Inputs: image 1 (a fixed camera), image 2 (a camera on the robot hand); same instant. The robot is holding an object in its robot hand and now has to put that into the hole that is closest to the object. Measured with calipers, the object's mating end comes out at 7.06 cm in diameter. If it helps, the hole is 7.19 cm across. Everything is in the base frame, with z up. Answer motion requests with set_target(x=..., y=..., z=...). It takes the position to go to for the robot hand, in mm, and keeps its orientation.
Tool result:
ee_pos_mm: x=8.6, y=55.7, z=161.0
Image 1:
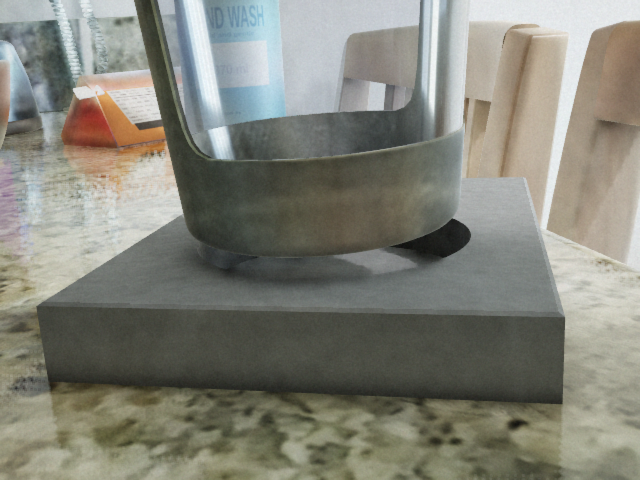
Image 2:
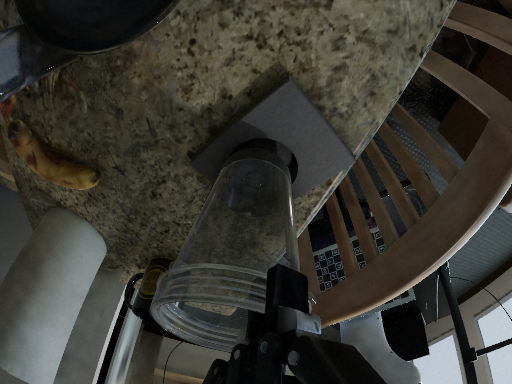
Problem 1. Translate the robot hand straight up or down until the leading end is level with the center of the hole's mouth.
set_target(x=8.6, y=55.7, z=154.5)
